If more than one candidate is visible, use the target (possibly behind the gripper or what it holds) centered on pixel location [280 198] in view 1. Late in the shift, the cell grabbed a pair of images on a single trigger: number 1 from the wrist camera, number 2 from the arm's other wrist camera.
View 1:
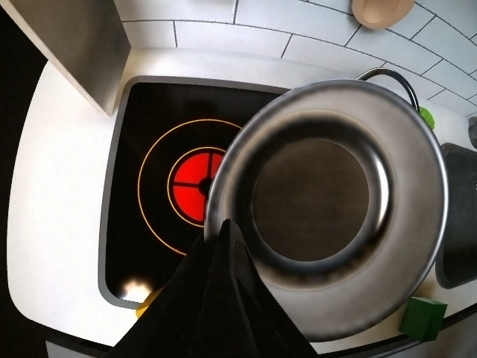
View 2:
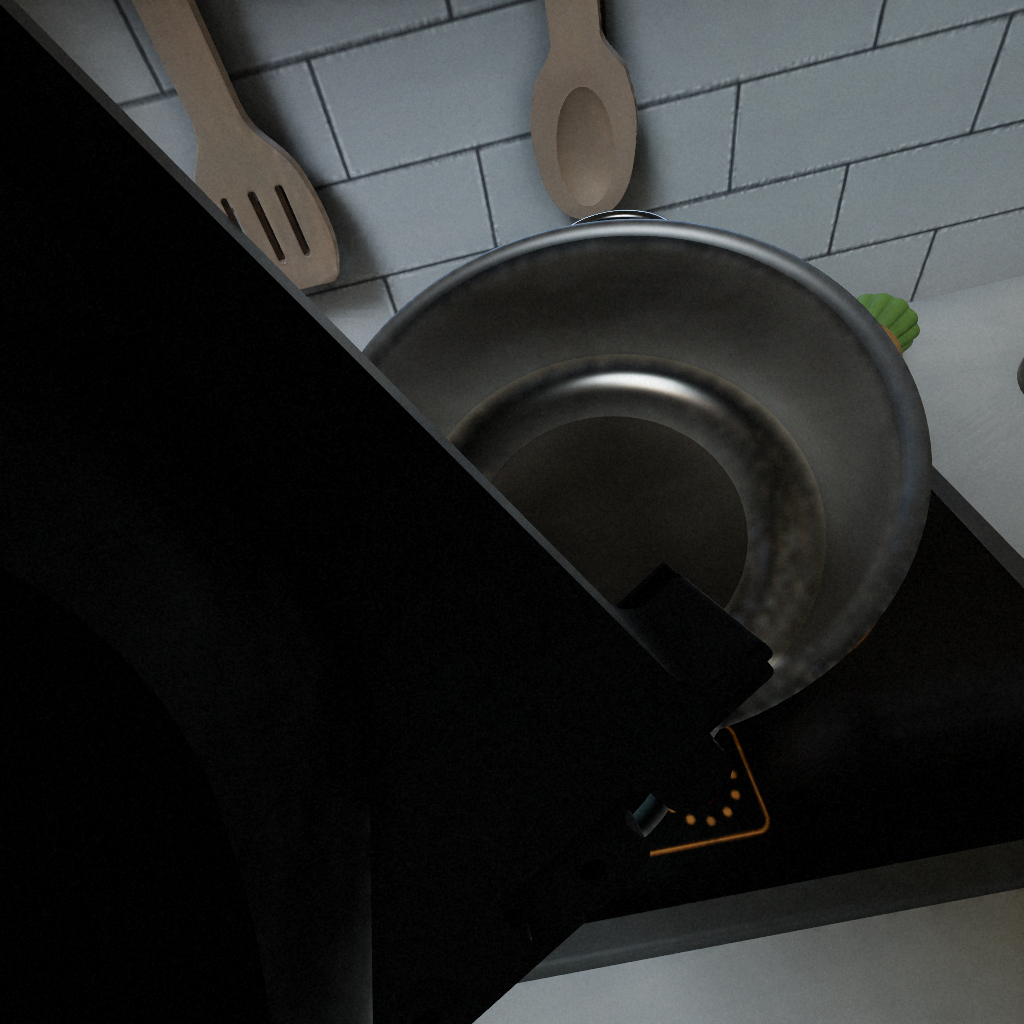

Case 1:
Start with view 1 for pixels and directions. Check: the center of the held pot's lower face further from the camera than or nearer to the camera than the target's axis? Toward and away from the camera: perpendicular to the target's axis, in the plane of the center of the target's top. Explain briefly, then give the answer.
View 1: leading end at x=315, y=203, target at x=280, y=198
View 2: leading end at x=603, y=529, target at x=578, y=602
Let g be the gap along the axis, d the offset away from view 1's camera, and s the offset downward in view 1
s ≈ 9.0 mm
In view 1 it looks 19.7 mm out along the axis: 0.29 g + 0.95 d - 0.08 s = 19.7
In view 2 it looks 19.0 mm out along the axis: 0.55 g + 0.28 d - 0.79 s = 19.0
Solving: g = 43.3 mm, d = 8.3 mm
So: further
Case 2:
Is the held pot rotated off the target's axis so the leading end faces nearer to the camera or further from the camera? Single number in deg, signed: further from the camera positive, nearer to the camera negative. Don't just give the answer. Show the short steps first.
Leading end at x=315, y=203
50 mm back along its center line: x=352, y=227
If it were straight, that would be at x=362, y=194
The difference has a component of 13.3 px nearer to the camera
At about 1.92 px/mm, that's 13.3 / 1.92 = 6.9 mm
Its tail end leans asin(6.9 / 50) = 8° that way, so its leading end points further from the camera
So: 8
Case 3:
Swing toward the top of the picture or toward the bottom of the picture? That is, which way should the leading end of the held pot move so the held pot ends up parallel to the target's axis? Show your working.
Leading end at x=315, y=203
50 mm back along its center line: x=352, y=227
If it were straight, that would be at x=362, y=194
The difference has a component of 29.2 px toward the bottom of the picture
At about 2.35 px/mm, that's 29.2 / 2.35 = 12.4 mm
Its tail end leans asin(12.4 / 50) = 14° that way, so its leading end points toward the top of the picture
So: down
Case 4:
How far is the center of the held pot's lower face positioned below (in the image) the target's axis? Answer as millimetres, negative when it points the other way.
9.0
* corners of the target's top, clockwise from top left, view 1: x=132, y=81, x=398, y=119, x=399, y=296, x=105, y=296
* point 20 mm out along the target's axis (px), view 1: x=288, y=195
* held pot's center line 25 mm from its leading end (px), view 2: x=597, y=488
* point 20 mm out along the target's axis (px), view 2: x=571, y=567
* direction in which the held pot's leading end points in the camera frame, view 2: [0.21, 0.43, 0.88]
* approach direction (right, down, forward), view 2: [0.18, 0.67, 0.72]
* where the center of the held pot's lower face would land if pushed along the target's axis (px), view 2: x=612, y=610
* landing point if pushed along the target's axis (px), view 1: x=292, y=207
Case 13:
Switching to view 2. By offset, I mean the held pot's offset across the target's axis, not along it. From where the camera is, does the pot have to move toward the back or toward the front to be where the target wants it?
back
